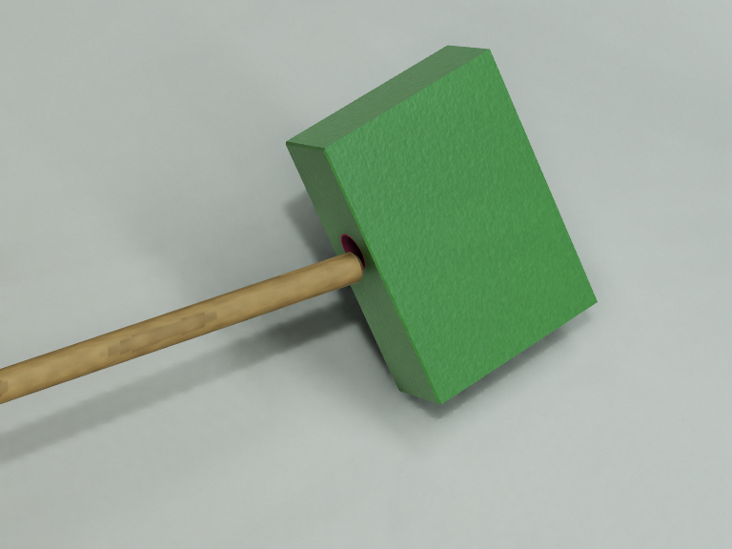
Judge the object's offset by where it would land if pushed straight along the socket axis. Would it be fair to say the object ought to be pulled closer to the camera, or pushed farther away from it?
pushed
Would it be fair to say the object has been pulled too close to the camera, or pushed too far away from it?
pulled
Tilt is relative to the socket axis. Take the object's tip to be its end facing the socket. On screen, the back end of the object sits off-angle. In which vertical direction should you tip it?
Down
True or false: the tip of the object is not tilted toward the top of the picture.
True
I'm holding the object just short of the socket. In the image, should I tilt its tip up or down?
Up
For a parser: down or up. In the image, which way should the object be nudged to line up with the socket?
up
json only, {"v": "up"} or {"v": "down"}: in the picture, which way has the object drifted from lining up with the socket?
{"v": "down"}
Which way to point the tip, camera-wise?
Toward the camera.
